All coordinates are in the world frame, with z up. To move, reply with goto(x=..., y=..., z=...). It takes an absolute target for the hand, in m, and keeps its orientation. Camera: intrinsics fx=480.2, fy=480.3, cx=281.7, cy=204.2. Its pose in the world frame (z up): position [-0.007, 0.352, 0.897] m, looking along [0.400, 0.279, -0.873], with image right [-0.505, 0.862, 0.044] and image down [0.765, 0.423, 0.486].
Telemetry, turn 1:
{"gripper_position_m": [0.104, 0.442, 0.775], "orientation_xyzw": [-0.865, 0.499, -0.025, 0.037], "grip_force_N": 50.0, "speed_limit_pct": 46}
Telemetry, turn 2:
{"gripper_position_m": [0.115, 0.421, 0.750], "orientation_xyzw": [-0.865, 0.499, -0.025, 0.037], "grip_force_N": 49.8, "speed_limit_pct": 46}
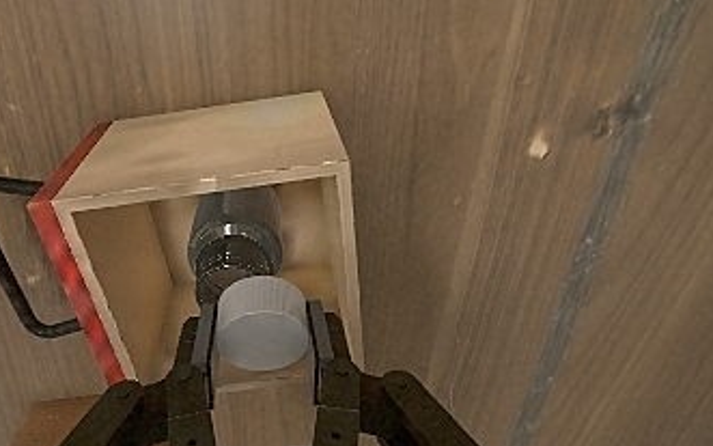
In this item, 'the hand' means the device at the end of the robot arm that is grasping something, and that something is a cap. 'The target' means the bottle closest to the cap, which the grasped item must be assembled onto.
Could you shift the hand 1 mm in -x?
goto(x=0.114, y=0.421, z=0.750)
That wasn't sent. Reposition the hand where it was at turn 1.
goto(x=0.104, y=0.442, z=0.775)
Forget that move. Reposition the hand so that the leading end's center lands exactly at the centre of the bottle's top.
goto(x=0.121, y=0.410, z=0.743)
